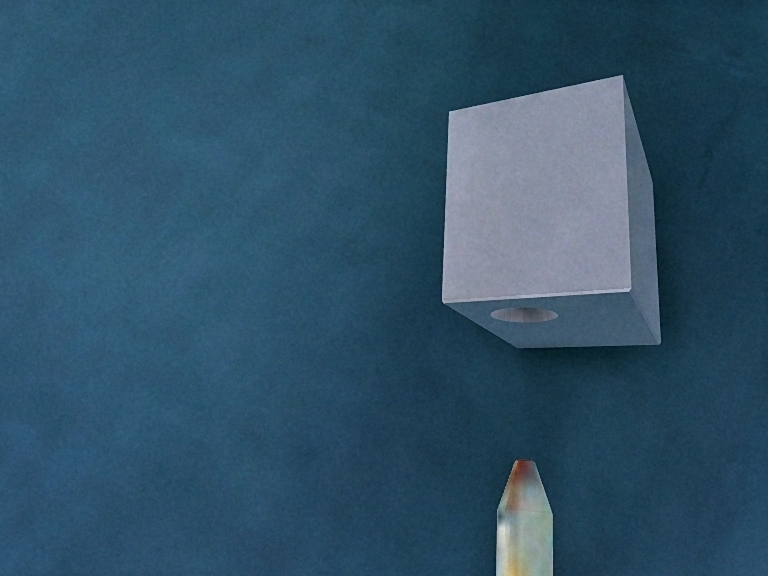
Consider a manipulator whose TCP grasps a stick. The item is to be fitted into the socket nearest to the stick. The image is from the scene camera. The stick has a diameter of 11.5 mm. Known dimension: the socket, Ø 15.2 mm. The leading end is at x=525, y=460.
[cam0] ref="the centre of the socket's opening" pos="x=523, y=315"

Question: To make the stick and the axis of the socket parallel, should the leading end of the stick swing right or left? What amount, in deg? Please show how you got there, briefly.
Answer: Leading end at x=525, y=460
20 mm back along its center line: x=524, y=558
If it were straight, that would be at x=524, y=558
The difference has a component of 0.3 px left
At about 4.88 px/mm, that's 0.3 / 4.88 = 0.1 mm
Its tail end leans asin(0.1 / 20) = 0° that way
Answer: 0 degrees
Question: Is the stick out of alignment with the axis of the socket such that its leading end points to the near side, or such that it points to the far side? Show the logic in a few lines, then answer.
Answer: Leading end at x=525, y=460
20 mm back along its center line: x=524, y=558
If it were straight, that would be at x=524, y=558
The difference has a component of 1.1 px to the near side
At about 0.63 px/mm, that's 1.1 / 0.63 = 1.7 mm
Its tail end leans asin(1.7 / 20) = 5° that way, so its leading end points to the far side
Answer: far side
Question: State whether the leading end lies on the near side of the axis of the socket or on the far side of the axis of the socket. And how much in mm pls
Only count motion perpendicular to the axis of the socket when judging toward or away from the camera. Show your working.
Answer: Leading end at x=525, y=460, socket at x=523, y=315
Gap along the axis ≈ 32.3 mm
Pushed straight in, it lands at x=525, y=317
Its miss has a component of 1.7 px to the far side
Scale that way ≈ 0.96 px/mm
Offset = 1.7 / 0.96 = 1.8 mm
Answer: 1.8 mm to the far side
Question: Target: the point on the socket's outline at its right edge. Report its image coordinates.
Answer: x=558, y=315
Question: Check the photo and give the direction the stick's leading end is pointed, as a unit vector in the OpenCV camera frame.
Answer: [0.08, -0.94, 0.34]
